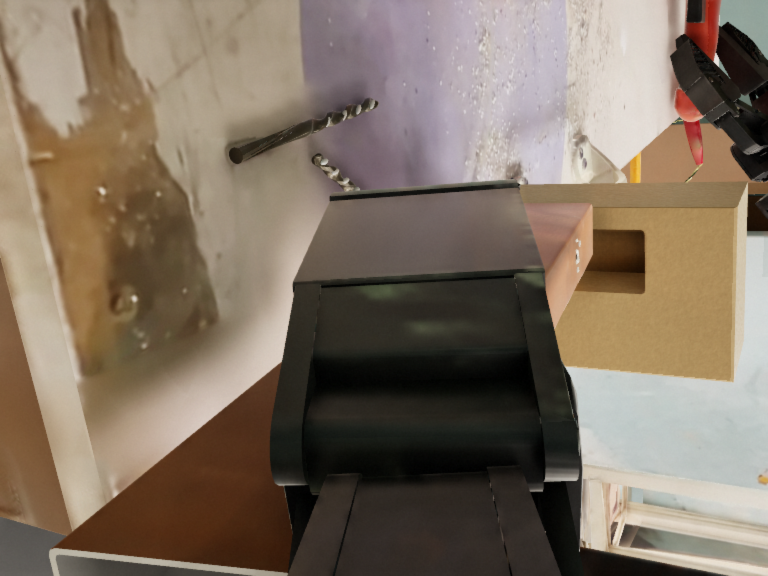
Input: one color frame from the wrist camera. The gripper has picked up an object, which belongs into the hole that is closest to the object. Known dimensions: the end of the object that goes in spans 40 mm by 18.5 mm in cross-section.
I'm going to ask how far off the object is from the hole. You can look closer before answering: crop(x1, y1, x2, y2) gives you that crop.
crop(428, 60, 768, 400)
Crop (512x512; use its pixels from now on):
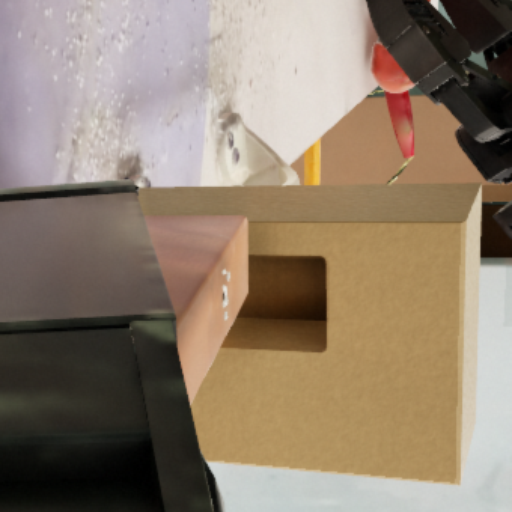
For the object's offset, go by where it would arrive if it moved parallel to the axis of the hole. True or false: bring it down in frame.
True
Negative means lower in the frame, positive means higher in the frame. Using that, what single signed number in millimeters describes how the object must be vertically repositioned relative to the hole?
-13.5 mm
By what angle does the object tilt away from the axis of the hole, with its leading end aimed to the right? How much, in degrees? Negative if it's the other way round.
-5.7
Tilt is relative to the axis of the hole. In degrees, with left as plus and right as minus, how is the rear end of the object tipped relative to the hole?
-5.7°
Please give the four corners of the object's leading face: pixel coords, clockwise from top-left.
(68, 216), (247, 215), (248, 297), (72, 294)
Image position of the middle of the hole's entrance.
(228, 302)
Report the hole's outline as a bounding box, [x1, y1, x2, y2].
[135, 253, 327, 353]
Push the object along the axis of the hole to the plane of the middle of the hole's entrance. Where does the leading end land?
(177, 239)
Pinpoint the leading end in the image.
(156, 256)
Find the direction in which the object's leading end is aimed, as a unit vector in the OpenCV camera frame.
[0.37, -0.31, 0.88]
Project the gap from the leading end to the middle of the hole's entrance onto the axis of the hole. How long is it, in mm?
15.6 mm
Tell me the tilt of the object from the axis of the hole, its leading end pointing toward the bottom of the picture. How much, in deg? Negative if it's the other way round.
1.3
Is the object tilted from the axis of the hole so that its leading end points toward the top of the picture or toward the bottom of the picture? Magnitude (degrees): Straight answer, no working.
1.3 degrees down
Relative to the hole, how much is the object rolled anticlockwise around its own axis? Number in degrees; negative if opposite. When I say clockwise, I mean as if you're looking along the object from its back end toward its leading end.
-1.2
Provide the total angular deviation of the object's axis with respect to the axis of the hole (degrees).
5.9
